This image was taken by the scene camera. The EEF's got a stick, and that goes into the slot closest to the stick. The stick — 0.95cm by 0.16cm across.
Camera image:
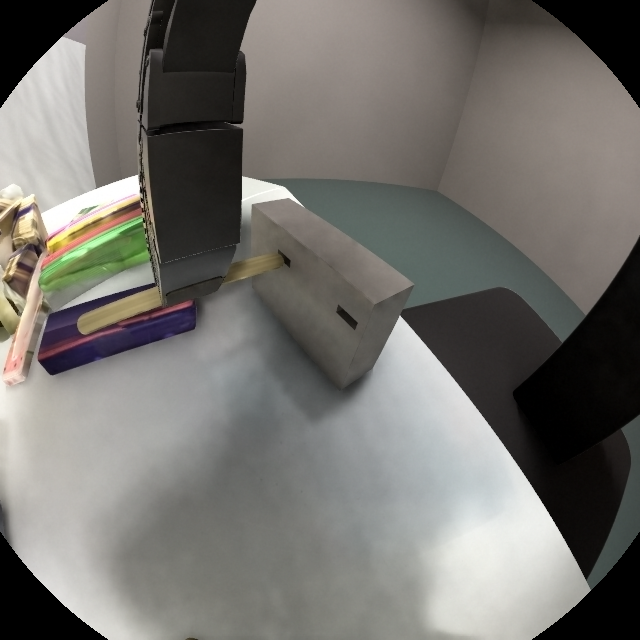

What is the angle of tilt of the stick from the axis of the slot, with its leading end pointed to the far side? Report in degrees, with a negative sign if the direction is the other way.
+1

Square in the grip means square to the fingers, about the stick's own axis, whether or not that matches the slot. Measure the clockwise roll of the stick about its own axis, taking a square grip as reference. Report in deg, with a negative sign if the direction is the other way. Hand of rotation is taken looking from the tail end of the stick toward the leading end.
+19

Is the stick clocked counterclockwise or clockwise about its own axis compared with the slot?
clockwise

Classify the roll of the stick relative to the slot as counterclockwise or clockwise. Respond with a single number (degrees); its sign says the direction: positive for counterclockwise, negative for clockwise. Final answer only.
-22

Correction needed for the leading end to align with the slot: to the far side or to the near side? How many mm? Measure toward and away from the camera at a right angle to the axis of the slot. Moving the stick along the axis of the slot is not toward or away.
far side, 0.2 mm

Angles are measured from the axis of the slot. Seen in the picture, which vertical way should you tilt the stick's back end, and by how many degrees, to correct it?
Down, 2°
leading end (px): (282, 258)
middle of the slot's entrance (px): (283, 258)
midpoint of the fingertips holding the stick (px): (185, 286)
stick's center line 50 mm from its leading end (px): (193, 284)
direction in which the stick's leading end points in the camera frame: [0.78, -0.33, 0.54]
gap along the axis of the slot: 1.0 mm
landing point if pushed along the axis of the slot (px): (284, 258)
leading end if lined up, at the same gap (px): (282, 258)
